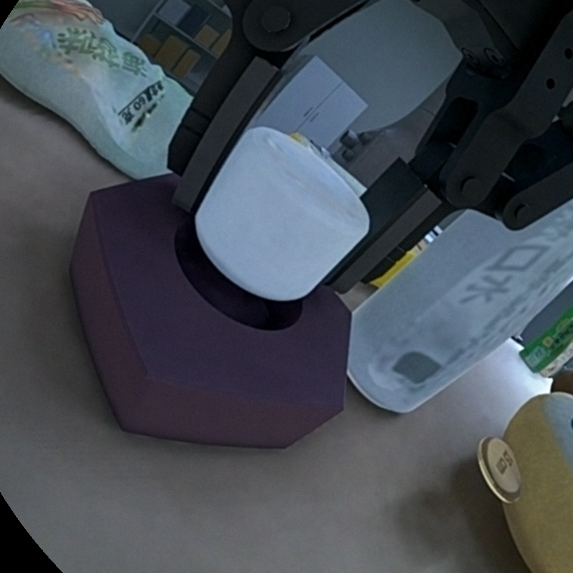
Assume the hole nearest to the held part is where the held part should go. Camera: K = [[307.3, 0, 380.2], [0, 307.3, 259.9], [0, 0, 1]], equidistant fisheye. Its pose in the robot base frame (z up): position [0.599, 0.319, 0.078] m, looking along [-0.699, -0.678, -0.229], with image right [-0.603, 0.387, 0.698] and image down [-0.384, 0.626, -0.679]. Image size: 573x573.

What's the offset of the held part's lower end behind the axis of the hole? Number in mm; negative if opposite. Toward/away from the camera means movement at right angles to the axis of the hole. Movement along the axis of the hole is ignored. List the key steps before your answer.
Leading end at (256, 245), hole at (242, 266)
Gap along the axis ≈ 3.6 mm
Pushed straight in, it lands at (249, 254)
Its miss has a component of 13.2 px away from the viewer
Scale that way ≈ 1.93 px/mm
Offset = 13.2 / 1.93 = 6.8 mm
So: 6.8

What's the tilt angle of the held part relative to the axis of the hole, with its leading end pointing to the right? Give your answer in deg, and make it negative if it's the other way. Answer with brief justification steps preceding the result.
Leading end at (256, 245)
20 mm back along its center line: (301, 188)
If it were straight, that would be at (303, 188)
The difference has a component of 1.5 px to the left
At about 4.07 px/mm, that's 1.5 / 4.07 = 0.4 mm
Its rear end leans asin(0.4 / 20) = 1° that way, so its leading end points to the right
So: 1

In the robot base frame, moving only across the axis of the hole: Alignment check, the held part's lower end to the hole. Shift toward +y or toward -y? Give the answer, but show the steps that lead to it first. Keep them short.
Move to the right ≈ 0.6 mm, along [-0.90, 0.44, 0.00]
Move away from the viewer ≈ -6.9 mm, along [-0.44, -0.90, 0.00]
y: 0.6 × 0.44 + -6.9 × -0.9 = 6.5 mm
So: +y

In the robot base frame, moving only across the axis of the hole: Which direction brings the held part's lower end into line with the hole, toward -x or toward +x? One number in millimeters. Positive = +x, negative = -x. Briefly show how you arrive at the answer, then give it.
Move to the right ≈ 0.6 mm, along [-0.90, 0.44, 0.00]
Move away from the viewer ≈ -6.9 mm, along [-0.44, -0.90, 0.00]
x: 0.6 × -0.9 + -6.9 × -0.44 = 2.5 mm
So: 2.5

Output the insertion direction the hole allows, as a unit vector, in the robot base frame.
[0.00, 0.00, -1.00]

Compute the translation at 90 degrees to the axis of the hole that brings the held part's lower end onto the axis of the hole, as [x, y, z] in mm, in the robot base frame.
[2.5, 6.4, 0.0]

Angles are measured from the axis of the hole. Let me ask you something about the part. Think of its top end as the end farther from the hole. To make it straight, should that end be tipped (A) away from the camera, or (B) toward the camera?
A

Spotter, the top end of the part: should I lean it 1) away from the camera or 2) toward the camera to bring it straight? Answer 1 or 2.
1
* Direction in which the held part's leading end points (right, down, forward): [-0.69, 0.65, 0.31]
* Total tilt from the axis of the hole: 5°
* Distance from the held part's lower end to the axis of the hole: 6.9 mm
